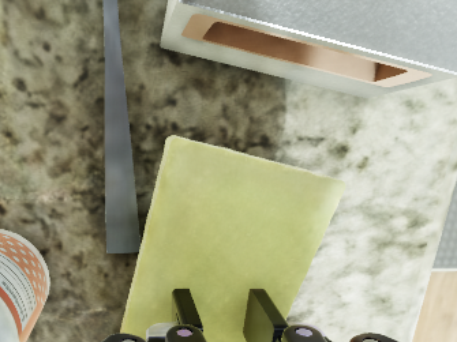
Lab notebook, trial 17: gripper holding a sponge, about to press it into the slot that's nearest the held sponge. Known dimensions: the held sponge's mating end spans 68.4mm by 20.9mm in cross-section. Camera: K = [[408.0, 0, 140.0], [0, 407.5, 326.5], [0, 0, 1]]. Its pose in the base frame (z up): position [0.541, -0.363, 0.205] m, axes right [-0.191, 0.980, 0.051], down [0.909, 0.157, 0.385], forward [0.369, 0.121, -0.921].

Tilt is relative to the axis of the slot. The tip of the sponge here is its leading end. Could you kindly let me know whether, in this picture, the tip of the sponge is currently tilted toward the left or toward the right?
The tip is tilted toward the right.
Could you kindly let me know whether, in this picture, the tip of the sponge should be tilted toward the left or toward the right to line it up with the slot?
The tip should be tilted toward the left.
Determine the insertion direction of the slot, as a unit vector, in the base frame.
[-1.00, 0.00, 0.00]
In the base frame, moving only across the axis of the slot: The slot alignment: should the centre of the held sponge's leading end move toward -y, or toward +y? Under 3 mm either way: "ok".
+y
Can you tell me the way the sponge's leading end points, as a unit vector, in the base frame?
[-0.99, 0.03, 0.11]
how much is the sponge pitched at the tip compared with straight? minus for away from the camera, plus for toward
+5°
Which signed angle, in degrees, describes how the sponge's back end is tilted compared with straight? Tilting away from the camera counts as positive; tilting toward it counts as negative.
+5°
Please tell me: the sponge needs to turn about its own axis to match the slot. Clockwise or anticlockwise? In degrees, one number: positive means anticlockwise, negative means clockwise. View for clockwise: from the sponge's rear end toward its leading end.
-1
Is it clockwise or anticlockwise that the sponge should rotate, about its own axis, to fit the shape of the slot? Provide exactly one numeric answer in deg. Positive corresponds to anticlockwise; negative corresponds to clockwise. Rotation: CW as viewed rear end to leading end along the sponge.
-1
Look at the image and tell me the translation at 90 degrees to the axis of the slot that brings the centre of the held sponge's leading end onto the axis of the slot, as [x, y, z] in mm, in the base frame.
[0.0, 6.9, -2.8]
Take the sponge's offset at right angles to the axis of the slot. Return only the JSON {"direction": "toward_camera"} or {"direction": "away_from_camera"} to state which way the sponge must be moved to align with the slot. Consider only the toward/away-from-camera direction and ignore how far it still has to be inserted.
{"direction": "away_from_camera"}
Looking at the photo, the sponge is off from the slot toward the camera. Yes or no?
Yes
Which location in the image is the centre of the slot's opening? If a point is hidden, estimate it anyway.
(302, 54)
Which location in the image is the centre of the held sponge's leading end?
(256, 156)
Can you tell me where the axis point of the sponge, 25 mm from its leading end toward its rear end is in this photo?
(234, 221)
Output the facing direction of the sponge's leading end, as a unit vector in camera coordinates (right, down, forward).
[0.23, -0.86, -0.46]
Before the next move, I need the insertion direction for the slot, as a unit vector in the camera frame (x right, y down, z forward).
[0.19, -0.91, -0.37]
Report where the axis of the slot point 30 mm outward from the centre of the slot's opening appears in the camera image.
(275, 145)
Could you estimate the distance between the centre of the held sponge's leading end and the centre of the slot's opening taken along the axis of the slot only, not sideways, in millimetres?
36
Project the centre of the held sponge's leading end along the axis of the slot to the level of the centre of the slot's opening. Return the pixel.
(286, 47)
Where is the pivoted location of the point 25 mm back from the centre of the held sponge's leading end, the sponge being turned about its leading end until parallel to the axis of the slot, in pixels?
(238, 223)
